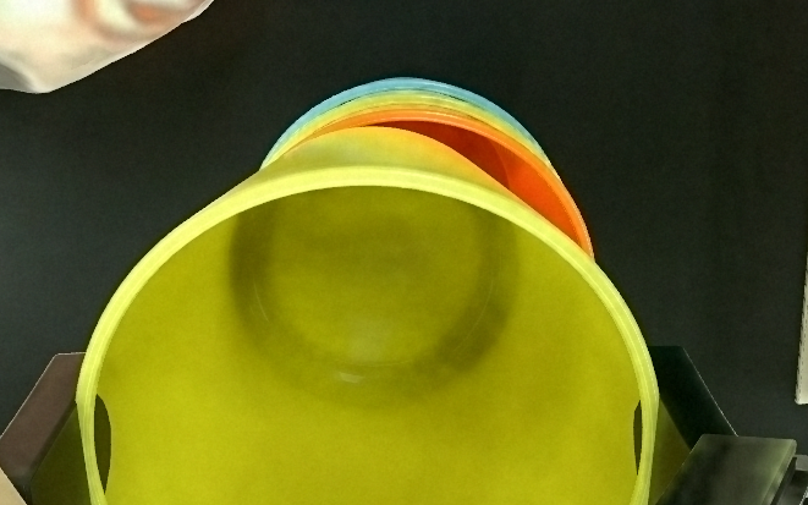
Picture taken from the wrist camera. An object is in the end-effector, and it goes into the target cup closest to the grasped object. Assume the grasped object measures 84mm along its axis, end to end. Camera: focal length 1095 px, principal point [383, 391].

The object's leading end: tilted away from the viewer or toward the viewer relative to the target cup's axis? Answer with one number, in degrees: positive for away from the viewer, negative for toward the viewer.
-1

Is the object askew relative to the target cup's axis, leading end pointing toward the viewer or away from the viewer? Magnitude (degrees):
1° toward

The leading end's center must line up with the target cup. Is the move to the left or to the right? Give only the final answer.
right

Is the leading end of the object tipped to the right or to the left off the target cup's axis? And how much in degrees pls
0°

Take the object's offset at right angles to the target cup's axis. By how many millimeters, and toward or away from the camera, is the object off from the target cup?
8.1 mm toward the camera.
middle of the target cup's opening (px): [407, 301]
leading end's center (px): [373, 264]
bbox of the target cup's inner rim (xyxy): [230, 120, 587, 460]
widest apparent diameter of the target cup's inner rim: 358 px
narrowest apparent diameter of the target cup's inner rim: 338 px
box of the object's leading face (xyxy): [245, 135, 501, 382]
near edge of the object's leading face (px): [374, 134]
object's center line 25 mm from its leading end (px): [372, 307]
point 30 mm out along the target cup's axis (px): [409, 356]
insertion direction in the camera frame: [0.01, -0.40, 0.91]

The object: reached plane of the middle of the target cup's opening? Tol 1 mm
yes
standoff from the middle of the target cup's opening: 0.8 mm
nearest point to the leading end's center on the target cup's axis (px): [407, 303]
